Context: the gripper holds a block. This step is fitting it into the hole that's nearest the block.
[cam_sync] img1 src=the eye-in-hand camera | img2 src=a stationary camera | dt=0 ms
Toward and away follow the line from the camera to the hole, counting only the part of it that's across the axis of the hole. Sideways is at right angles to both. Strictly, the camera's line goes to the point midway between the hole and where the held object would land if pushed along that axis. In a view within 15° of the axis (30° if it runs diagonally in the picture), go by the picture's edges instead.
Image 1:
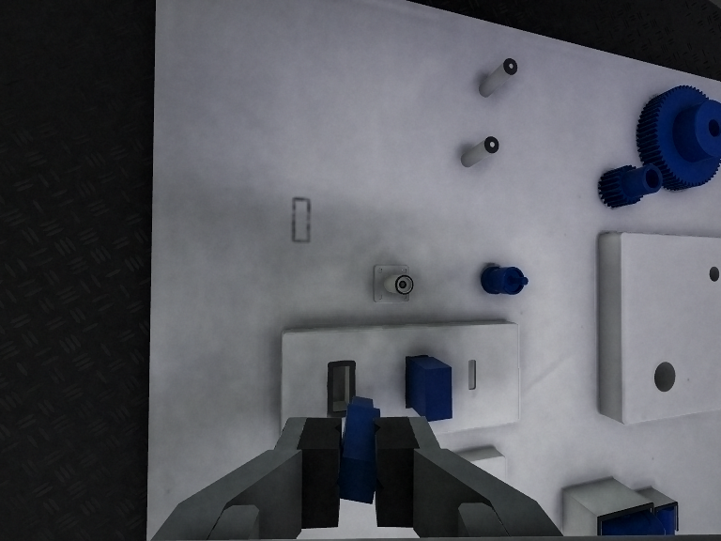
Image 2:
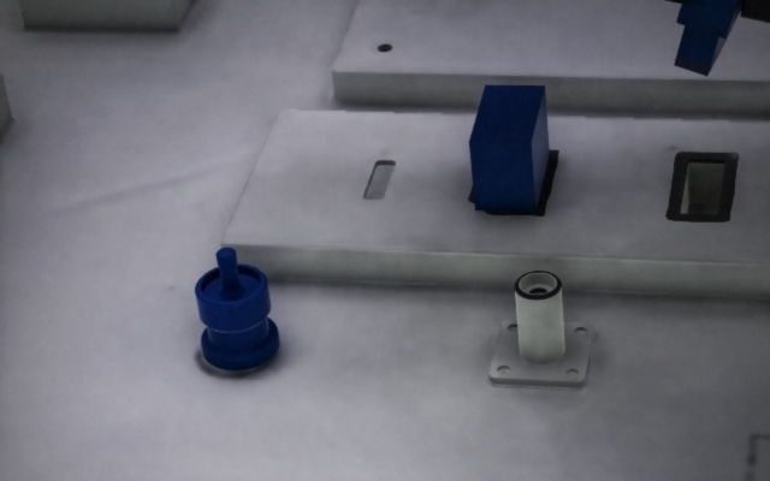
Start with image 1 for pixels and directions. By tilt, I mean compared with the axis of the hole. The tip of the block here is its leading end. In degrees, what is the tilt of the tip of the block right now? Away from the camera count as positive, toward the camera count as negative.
+7.1°
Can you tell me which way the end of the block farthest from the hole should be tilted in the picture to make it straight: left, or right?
Right
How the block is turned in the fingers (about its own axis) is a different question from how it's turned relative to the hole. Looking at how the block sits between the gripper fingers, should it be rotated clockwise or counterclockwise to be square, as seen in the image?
Counterclockwise
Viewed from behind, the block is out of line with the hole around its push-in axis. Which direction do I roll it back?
Counterclockwise
